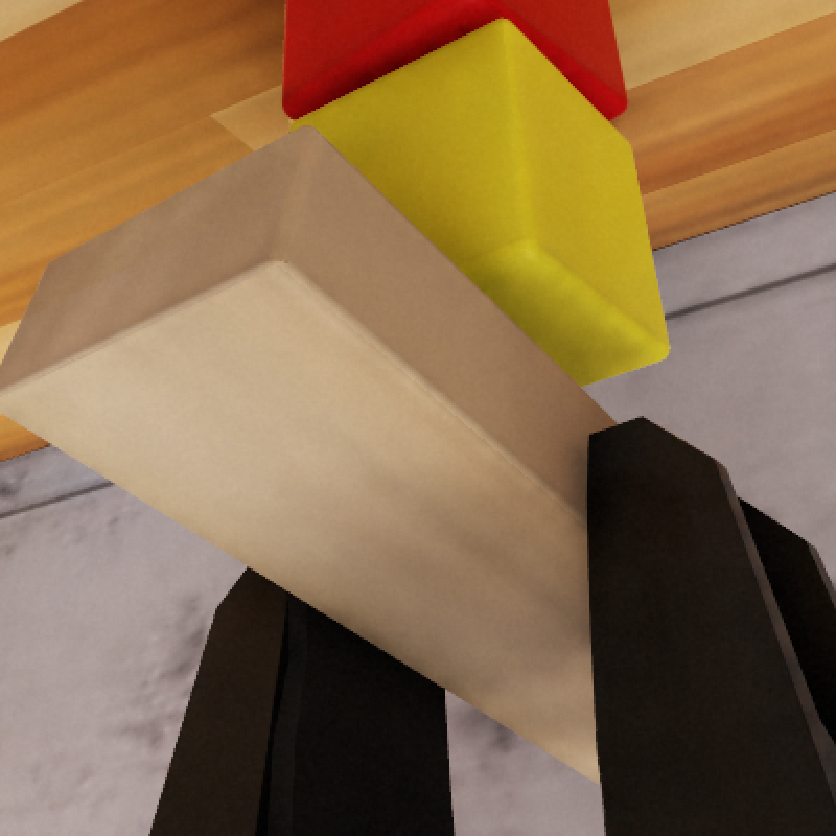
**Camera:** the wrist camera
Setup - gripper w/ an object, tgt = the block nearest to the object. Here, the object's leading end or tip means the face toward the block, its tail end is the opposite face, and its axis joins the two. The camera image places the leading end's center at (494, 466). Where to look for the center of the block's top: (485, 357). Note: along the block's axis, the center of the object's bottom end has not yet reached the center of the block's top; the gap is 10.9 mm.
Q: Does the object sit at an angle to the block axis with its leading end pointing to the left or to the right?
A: Right
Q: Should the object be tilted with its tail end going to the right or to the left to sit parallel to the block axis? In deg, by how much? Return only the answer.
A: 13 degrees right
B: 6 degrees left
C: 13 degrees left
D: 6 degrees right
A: D
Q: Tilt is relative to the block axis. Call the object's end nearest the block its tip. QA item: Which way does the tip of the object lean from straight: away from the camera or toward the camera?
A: The tip leans 12° away from the camera.
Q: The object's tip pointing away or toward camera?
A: away
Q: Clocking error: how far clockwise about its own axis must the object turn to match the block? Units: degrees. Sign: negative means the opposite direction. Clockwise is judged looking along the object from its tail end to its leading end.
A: 1
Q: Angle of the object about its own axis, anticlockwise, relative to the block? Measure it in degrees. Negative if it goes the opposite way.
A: 1
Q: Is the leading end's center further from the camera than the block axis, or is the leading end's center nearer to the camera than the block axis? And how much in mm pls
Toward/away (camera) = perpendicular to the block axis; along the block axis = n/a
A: Further, 2 mm
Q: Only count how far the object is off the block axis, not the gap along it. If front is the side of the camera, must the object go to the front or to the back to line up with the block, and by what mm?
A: To the front, 2 mm.
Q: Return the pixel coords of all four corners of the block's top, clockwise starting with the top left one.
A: (276, 353), (533, 250), (679, 360), (449, 436)
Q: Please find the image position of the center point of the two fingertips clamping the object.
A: (500, 530)
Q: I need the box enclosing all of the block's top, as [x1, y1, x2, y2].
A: [276, 250, 679, 436]
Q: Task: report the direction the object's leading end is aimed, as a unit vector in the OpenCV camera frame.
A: [0.04, -0.69, 0.73]
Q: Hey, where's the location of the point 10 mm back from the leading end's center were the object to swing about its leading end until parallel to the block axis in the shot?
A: (503, 568)
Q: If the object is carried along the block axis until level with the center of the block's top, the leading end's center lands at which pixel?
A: (484, 365)
